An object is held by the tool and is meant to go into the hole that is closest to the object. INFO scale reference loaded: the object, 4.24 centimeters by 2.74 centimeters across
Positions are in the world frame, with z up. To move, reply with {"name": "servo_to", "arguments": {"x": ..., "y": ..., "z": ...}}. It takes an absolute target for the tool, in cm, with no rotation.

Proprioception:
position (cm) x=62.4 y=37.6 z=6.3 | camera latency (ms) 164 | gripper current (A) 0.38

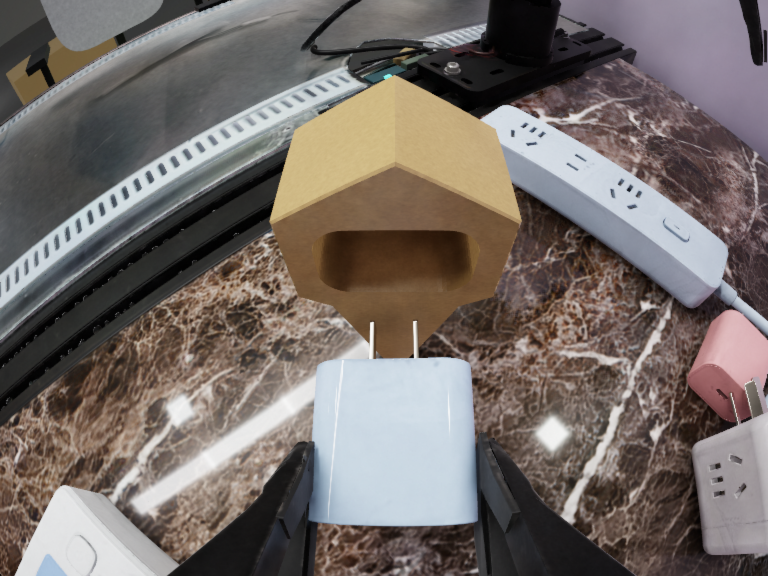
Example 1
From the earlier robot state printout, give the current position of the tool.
x=62.4 y=37.6 z=6.3
